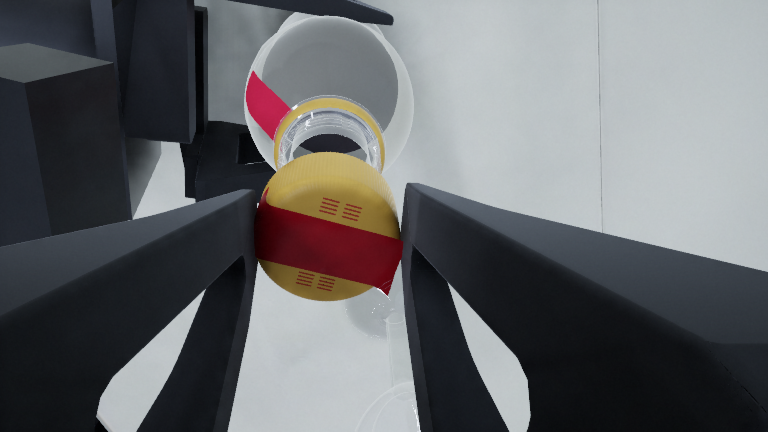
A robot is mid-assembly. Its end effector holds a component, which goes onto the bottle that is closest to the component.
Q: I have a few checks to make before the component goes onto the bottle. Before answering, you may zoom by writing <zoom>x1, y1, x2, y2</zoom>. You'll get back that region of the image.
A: <zoom>170, 60, 440, 330</zoom>
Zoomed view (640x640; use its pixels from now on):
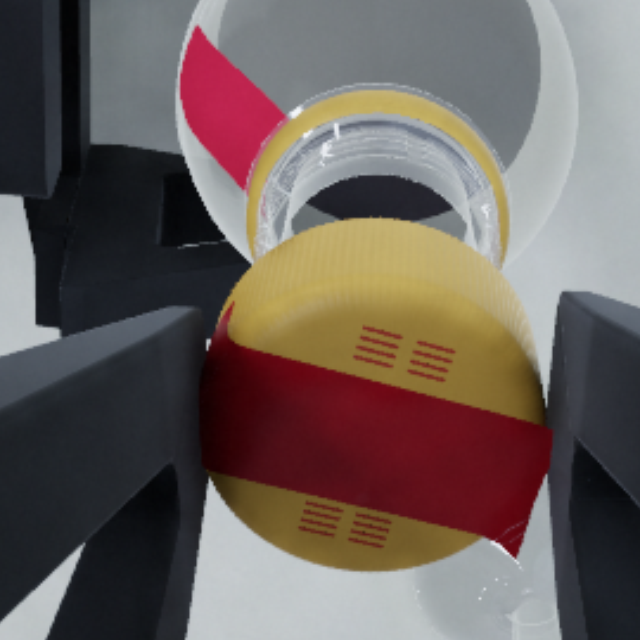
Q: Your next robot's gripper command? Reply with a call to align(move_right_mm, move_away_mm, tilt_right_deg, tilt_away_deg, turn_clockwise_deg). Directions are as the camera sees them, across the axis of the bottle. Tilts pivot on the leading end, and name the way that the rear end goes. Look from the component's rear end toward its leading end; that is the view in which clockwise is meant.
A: align(-0.1, -0.4, 0, 0, 0)
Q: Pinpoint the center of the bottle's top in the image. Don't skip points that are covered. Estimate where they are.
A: (379, 271)
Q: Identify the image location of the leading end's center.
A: (376, 367)
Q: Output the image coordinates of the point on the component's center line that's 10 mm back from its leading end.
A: (374, 424)
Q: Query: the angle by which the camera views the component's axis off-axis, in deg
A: 29
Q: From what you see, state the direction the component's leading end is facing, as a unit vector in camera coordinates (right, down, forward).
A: [-0.08, -0.48, 0.87]
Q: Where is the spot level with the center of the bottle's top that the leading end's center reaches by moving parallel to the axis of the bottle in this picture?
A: (379, 274)
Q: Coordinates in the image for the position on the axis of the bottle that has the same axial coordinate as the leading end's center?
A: (375, 364)
